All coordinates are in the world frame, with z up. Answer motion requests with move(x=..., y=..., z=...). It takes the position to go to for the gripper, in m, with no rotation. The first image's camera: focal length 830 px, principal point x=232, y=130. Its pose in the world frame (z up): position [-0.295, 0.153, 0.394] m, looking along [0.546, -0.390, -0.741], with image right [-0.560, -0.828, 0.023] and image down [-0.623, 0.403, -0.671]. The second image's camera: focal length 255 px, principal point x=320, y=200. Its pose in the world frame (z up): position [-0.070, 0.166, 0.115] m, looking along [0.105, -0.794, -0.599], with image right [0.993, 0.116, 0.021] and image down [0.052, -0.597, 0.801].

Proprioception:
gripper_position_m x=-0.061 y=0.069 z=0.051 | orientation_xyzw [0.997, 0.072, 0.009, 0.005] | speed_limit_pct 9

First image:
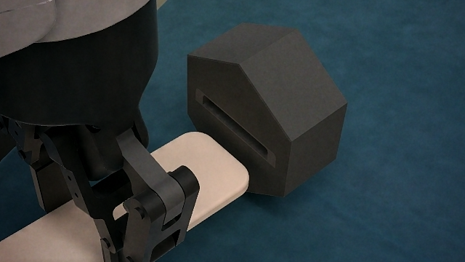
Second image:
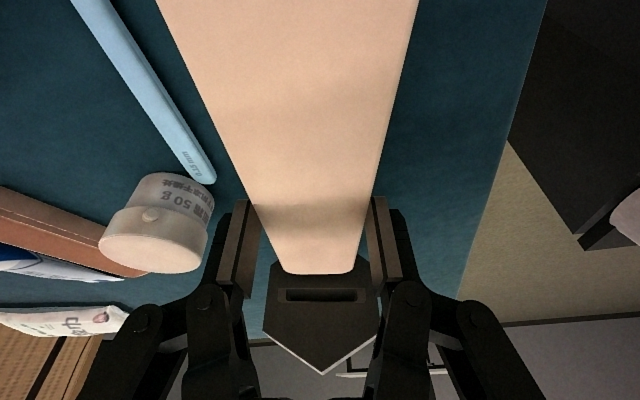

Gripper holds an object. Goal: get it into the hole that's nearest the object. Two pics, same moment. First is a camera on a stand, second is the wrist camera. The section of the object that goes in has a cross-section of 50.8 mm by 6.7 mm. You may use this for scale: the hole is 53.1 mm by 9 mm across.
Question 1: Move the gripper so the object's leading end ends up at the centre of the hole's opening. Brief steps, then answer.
Now at x=-0.061 y=0.069 z=0.051
Move by x=0.003 y=-0.006 z=0.017
x: -0.061 + 0.003 = -0.058
y: 0.069 - 0.006 = 0.063
z: 0.051 + 0.017 = 0.068
Answer: move(x=-0.058, y=0.063, z=0.068)
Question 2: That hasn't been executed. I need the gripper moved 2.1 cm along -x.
move(x=-0.082, y=0.069, z=0.051)
